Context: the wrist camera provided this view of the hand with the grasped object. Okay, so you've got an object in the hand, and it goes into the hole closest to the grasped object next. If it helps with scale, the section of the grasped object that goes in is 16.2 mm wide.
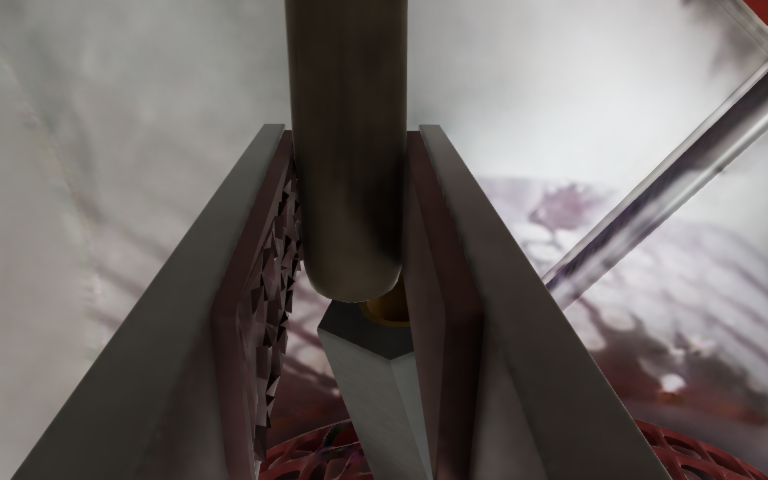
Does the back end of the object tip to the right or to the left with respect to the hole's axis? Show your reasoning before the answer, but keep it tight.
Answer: Leading end at (353, 280)
30 mm back along its center line: (349, 102)
If it were straight, that would be at (295, 107)
The difference has a component of 52.4 px to the right
At about 7.11 px/mm, that's 52.4 / 7.11 = 7.4 mm
Its back end leans asin(7.4 / 30) = 14° that way, so its leading end points to the left
Answer: right

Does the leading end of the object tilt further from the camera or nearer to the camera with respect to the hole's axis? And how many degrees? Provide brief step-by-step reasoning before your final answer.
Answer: If it were straight, the object would be seen about 60° from end-on
It's seen about 56° from end-on
Its back end leans 60 - 56 = 4° nearer to the camera, so its leading end points further from the camera
Answer: further, 4°

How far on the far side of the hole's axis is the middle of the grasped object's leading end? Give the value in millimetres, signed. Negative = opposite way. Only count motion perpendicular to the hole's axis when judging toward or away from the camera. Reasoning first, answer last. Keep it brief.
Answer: Leading end at (353, 280), hole at (414, 290)
Gap along the axis ≈ 5.8 mm
Pushed straight in, it lands at (363, 309)
Its miss has a component of 2.5 px nearer to the camera
Scale that way ≈ 3.2 px/mm
Offset = 2.5 / 3.2 = 0.8 mm
Answer: -0.8

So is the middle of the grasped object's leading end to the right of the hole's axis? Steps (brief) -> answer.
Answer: Leading end at (353, 280), hole at (414, 290)
Gap along the axis ≈ 5.8 mm
Pushed straight in, it lands at (363, 309)
Its miss has a component of 54.4 px to the left
Scale that way ≈ 5.88 px/mm
Offset = 54.4 / 5.88 = 9.3 mm
Answer: no
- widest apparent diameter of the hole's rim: 100 px
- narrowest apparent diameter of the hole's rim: 54 px
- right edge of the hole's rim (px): (462, 276)
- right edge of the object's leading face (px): (397, 276)
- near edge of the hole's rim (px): (425, 318)
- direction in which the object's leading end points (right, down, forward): [0.00, 0.86, 0.50]
